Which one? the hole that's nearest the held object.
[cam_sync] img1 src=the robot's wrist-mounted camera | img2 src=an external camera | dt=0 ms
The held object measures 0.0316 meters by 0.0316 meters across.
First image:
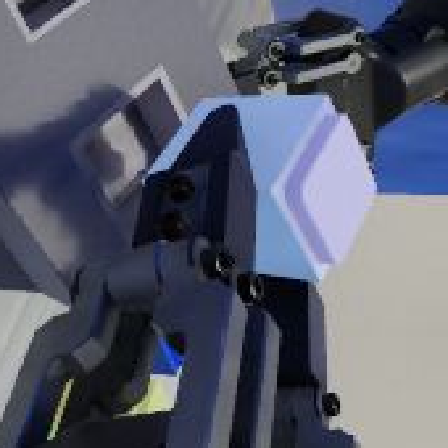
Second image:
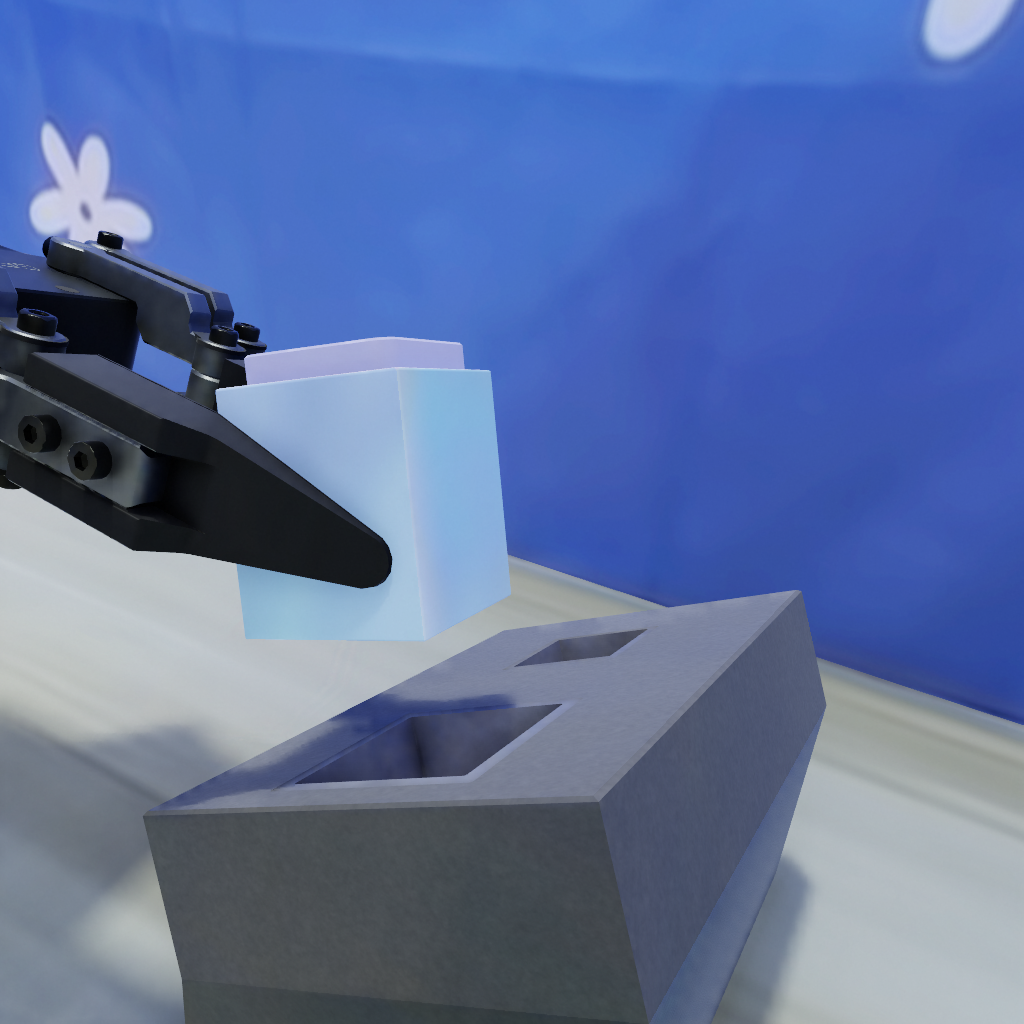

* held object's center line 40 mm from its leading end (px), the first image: [331, 189]
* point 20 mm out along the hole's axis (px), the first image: [191, 166]
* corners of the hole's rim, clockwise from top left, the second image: [293, 784], [410, 717], [563, 703], [465, 775]
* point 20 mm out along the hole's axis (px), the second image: [407, 625]
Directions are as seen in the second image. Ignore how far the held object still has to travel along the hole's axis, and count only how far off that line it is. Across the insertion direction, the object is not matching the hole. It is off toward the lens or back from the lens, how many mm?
Toward the lens, 2 mm.
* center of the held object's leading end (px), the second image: [385, 616]
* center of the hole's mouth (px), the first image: [145, 157]
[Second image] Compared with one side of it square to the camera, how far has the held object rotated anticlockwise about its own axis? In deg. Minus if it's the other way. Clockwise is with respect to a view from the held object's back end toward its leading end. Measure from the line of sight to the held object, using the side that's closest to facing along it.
-32
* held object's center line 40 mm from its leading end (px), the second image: [359, 368]
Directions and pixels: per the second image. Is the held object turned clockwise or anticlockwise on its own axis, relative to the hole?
anticlockwise
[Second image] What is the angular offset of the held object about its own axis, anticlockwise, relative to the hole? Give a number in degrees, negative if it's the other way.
+5
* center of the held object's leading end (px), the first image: [200, 180]
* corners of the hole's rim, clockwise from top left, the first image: [77, 147], [159, 77], [203, 166], [132, 237]
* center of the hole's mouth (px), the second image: [434, 742]
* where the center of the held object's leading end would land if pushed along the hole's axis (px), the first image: [148, 169]
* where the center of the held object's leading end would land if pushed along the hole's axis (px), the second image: [416, 750]
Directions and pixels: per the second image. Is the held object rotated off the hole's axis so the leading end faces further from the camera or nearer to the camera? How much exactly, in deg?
further, 5°
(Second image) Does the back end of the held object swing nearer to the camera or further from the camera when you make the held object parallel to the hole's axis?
further
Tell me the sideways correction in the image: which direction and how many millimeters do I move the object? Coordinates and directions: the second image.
Right, 3 mm
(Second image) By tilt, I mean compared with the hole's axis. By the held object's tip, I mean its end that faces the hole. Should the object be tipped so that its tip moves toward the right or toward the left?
Its tip should move toward the right.
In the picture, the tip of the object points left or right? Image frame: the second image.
left
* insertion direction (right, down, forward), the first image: [-0.71, -0.17, 0.69]
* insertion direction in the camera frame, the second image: [0.22, 0.97, 0.03]
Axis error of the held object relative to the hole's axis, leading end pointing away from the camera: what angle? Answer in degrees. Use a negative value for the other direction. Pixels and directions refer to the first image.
-6
